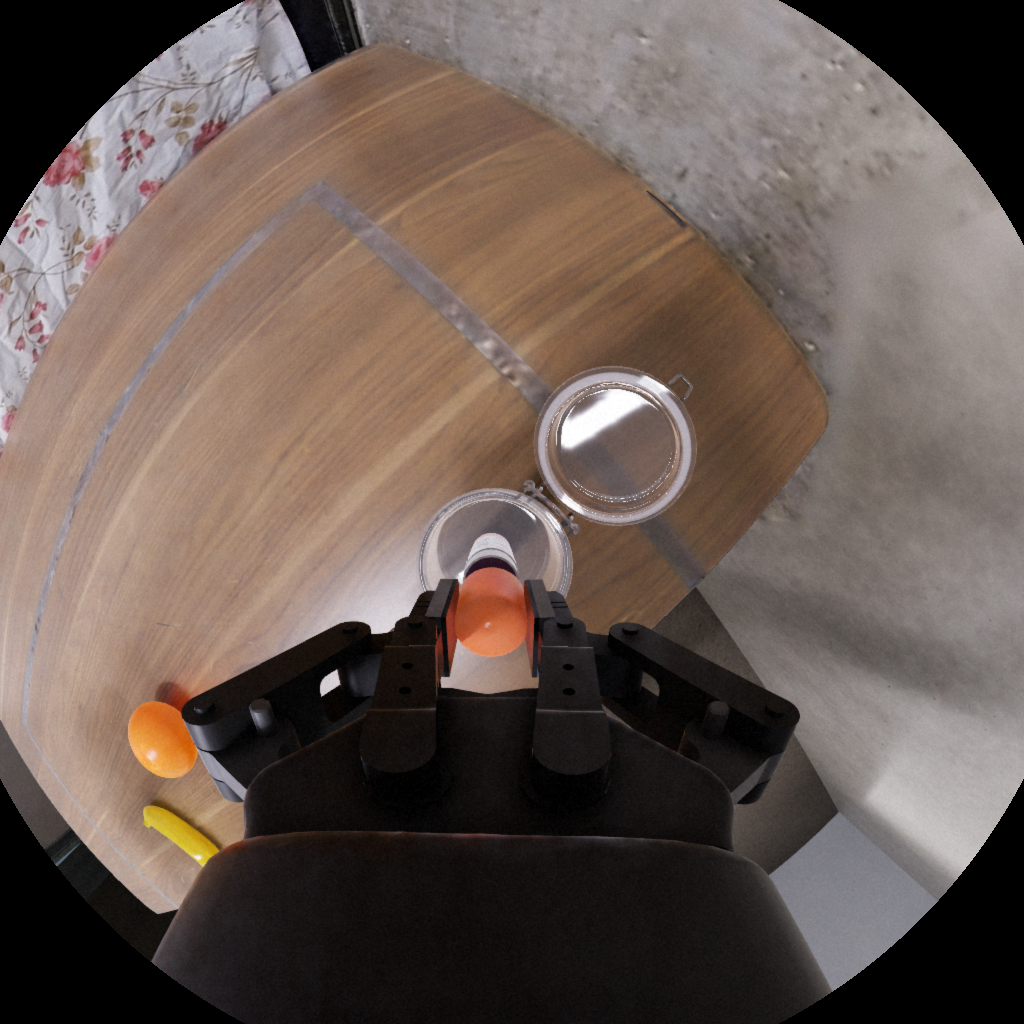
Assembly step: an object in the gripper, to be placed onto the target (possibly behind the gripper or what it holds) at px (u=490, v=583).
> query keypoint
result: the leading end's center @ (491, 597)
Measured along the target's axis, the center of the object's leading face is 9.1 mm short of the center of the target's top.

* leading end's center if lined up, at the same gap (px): (490, 588)
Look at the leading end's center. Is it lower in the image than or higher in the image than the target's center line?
lower
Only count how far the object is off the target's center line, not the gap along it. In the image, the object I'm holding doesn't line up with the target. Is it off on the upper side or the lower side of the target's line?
lower
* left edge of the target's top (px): (462, 583)
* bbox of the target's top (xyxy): [462, 555, 519, 610]
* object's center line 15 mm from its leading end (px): (491, 615)
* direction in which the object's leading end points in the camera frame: [-0.04, -0.26, 0.97]
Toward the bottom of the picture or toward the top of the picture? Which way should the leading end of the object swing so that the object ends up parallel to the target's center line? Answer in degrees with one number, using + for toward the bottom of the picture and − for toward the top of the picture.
13
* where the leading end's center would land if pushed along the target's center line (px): (491, 592)
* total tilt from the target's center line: 13°
